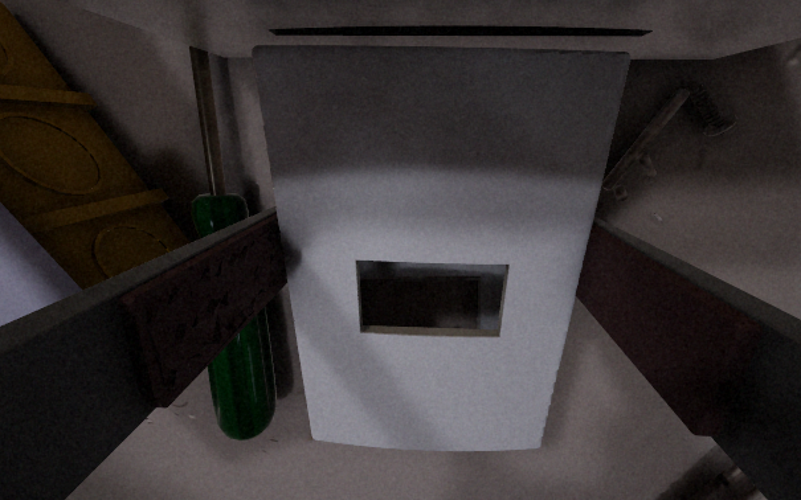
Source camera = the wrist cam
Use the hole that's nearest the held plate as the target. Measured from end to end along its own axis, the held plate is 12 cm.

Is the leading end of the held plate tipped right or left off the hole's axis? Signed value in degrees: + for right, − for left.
1
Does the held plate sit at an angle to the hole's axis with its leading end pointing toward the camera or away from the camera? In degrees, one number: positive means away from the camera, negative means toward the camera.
-3
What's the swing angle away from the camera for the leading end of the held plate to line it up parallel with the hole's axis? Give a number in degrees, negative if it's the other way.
3
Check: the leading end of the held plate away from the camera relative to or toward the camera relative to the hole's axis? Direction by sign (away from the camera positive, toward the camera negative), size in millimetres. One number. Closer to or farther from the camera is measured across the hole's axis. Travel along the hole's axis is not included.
-2
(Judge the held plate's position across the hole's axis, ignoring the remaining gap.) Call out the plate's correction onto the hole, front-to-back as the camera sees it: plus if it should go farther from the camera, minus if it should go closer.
+2 mm
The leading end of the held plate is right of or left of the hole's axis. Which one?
left
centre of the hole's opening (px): (457, 31)
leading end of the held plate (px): (439, 48)
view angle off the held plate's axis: 82 degrees
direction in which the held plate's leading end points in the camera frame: [0.02, -0.92, -0.39]
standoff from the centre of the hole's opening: 4 mm
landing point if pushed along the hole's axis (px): (440, 27)
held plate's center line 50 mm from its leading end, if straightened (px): (434, 267)
